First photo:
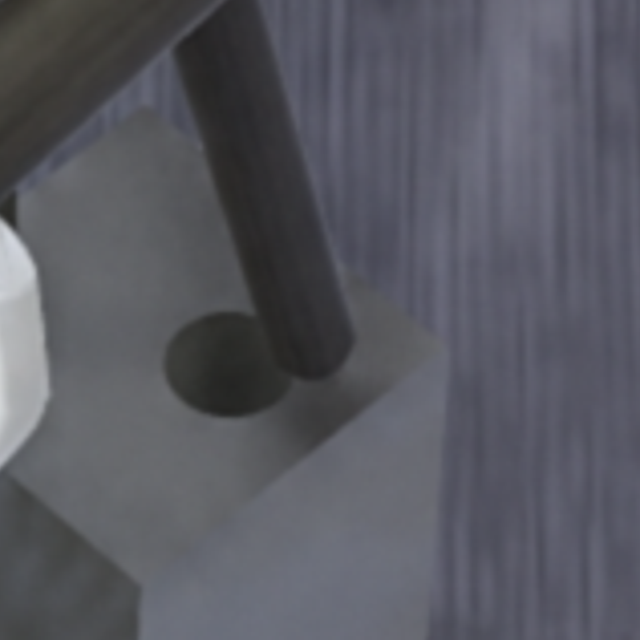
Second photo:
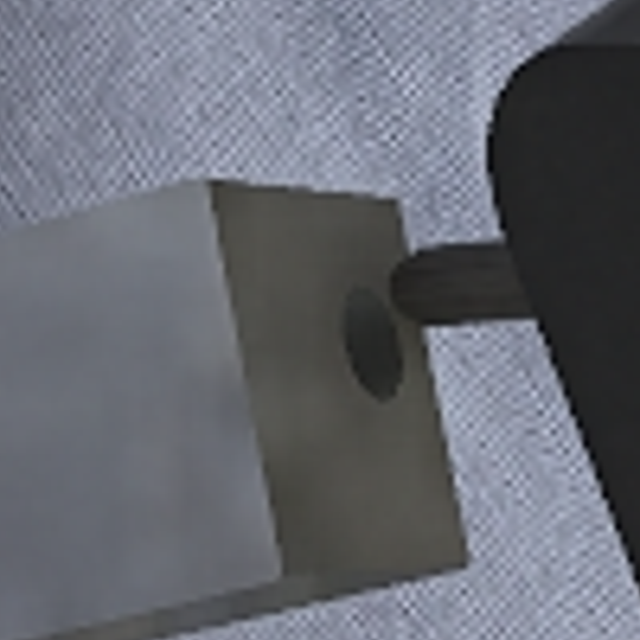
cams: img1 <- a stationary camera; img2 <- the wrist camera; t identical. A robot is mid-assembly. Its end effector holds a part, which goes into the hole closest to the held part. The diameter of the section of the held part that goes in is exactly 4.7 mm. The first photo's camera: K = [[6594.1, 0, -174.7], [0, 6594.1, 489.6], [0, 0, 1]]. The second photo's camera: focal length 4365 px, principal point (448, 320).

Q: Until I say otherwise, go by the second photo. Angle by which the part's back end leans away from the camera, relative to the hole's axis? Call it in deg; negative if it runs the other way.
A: -9
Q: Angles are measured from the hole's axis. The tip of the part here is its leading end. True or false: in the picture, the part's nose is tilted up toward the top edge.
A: True
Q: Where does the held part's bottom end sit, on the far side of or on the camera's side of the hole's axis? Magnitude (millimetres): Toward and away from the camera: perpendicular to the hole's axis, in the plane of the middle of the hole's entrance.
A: 3.4 mm to the far side
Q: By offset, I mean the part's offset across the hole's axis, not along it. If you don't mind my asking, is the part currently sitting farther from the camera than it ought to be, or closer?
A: farther
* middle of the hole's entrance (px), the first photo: (229, 364)
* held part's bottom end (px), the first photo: (316, 356)
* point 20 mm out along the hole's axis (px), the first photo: (238, 106)
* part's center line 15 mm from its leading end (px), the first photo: (260, 171)
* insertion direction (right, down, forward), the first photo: [0.03, 0.58, 0.81]
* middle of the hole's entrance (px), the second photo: (372, 343)
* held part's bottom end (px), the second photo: (405, 289)
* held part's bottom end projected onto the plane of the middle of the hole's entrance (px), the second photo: (389, 293)
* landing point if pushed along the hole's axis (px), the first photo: (315, 368)
